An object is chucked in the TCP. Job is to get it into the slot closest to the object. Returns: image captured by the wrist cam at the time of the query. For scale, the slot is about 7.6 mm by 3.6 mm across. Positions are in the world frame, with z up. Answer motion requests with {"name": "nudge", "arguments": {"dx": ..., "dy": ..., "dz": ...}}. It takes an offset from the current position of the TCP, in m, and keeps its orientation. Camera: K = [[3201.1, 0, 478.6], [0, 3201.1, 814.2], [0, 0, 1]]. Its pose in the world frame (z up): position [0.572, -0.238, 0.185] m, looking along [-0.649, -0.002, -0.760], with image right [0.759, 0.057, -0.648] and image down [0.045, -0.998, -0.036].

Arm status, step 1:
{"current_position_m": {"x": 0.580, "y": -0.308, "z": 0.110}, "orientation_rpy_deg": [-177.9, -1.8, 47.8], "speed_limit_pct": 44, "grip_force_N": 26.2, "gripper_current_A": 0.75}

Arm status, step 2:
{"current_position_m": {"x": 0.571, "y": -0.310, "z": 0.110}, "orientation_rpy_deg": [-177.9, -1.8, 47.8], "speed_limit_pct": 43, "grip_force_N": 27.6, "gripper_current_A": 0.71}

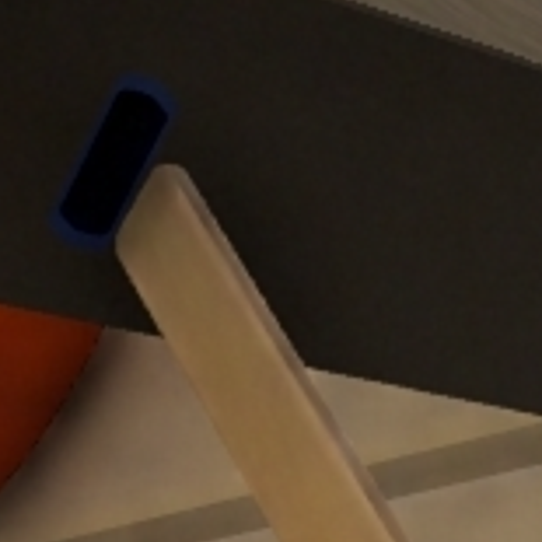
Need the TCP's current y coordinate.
-0.310
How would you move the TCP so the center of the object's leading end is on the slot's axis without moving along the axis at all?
{"name": "nudge", "arguments": {"dx": 0.000, "dy": 0.000, "dz": 0.000}}
